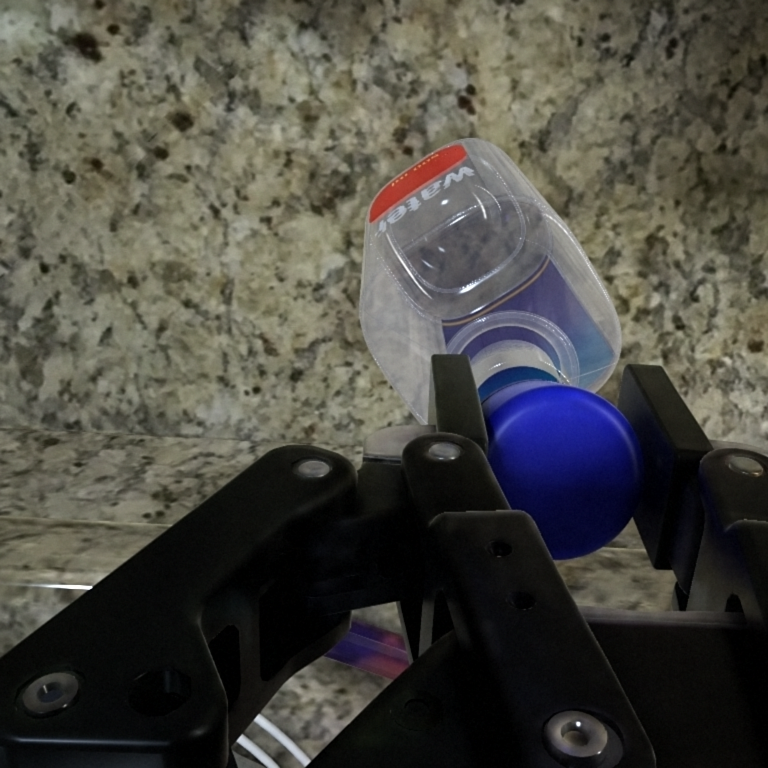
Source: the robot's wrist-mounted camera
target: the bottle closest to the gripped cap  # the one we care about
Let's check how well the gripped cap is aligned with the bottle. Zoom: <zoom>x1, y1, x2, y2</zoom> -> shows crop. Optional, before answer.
<zoom>410, 300, 690, 580</zoom>
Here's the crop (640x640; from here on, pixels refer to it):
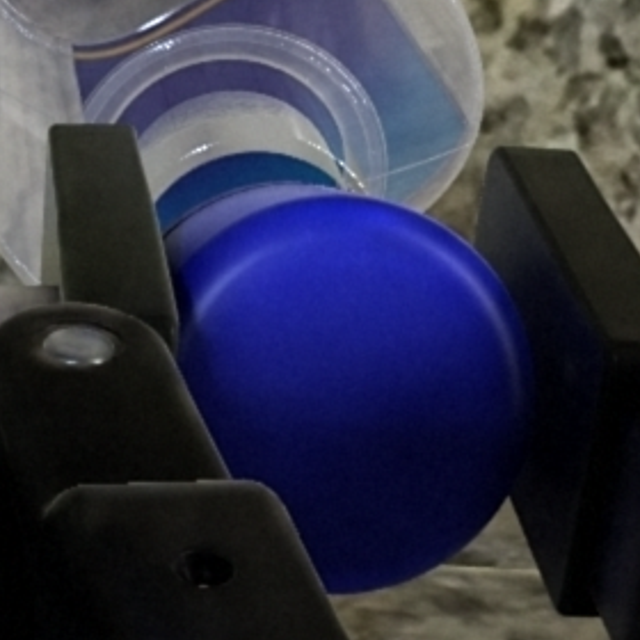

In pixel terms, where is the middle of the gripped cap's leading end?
(284, 363)

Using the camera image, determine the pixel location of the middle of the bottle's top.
(250, 259)

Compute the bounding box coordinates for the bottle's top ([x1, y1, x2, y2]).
[114, 132, 387, 380]

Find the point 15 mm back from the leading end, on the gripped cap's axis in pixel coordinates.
(319, 386)

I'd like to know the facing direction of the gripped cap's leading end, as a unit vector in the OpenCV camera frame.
[-0.01, -0.03, 1.00]

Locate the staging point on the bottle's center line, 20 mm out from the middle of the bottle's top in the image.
(284, 358)

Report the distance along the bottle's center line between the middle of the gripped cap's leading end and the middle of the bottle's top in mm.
19.8 mm

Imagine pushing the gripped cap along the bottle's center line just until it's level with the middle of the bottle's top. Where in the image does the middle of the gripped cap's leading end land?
(251, 264)

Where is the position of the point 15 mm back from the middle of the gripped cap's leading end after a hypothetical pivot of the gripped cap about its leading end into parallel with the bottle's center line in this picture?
(314, 452)

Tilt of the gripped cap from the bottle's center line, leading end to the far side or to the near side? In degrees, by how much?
Far side, 19°

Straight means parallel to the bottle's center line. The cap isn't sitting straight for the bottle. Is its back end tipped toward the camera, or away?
Toward

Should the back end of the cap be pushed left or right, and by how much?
Left, 8°

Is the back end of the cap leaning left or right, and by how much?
Right, 8°
